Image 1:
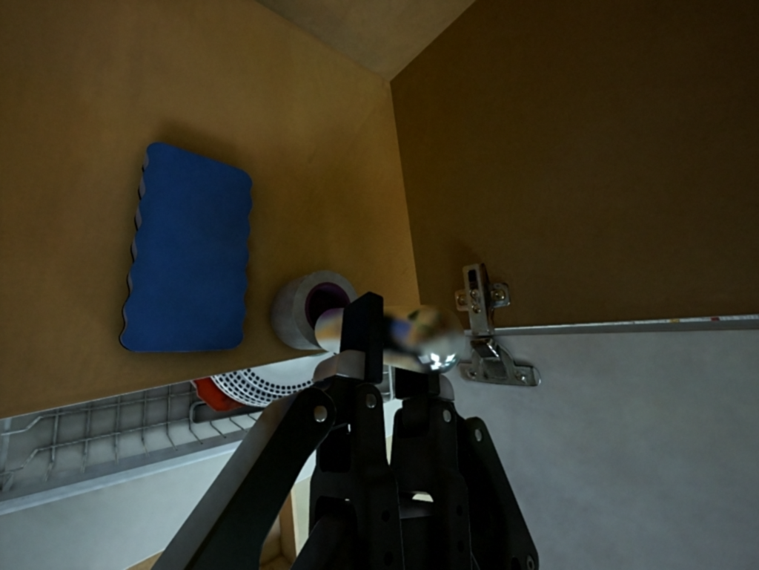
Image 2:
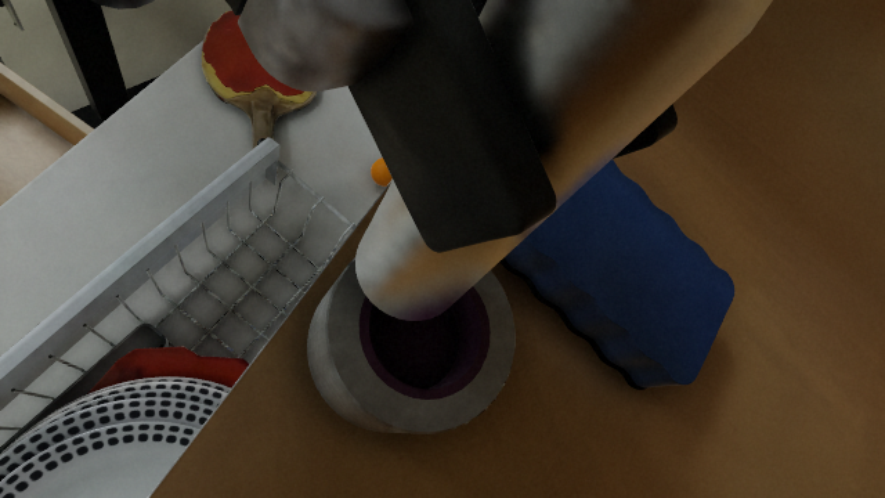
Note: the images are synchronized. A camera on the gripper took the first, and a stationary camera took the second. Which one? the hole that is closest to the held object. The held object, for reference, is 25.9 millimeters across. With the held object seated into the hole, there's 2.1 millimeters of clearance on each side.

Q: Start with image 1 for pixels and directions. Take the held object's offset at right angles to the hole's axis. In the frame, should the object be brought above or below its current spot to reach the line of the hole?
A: Above
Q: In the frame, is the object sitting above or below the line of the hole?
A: Below
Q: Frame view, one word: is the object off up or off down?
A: down
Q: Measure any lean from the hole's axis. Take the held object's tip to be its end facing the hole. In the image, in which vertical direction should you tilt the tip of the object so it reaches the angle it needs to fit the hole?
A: Down
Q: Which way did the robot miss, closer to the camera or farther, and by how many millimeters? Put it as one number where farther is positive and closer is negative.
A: -5.1 mm
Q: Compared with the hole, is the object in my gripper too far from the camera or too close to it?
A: It's too close to the camera.
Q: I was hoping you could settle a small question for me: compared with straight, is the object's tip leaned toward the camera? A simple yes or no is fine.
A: No
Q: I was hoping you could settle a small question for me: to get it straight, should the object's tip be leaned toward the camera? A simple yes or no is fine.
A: Yes
